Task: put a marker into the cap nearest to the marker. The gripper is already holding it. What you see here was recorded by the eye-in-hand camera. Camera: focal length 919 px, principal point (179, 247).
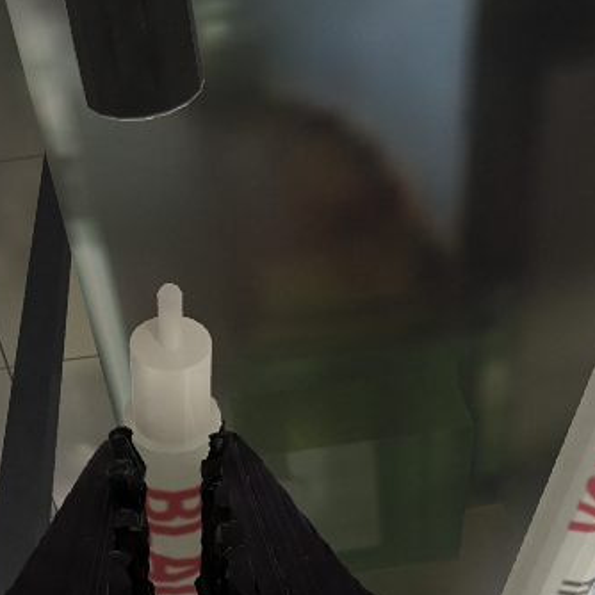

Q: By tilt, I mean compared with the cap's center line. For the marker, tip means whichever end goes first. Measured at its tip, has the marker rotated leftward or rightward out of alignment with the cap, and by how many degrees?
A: Rightward, 8°
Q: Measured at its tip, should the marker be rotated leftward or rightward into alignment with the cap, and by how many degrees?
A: Leftward, 8°
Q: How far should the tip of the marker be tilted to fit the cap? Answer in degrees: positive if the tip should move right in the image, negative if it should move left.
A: -8°
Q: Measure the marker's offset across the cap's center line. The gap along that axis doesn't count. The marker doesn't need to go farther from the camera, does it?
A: Yes, it does.
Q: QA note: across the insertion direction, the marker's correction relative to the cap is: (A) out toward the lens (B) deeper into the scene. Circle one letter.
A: B
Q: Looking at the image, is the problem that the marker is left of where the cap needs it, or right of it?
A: It's left of it.
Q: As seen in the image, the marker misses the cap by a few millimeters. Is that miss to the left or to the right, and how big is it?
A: To the left, 1.0 mm
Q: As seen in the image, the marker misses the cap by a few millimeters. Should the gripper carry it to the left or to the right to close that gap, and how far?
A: To the right, 1.0 mm
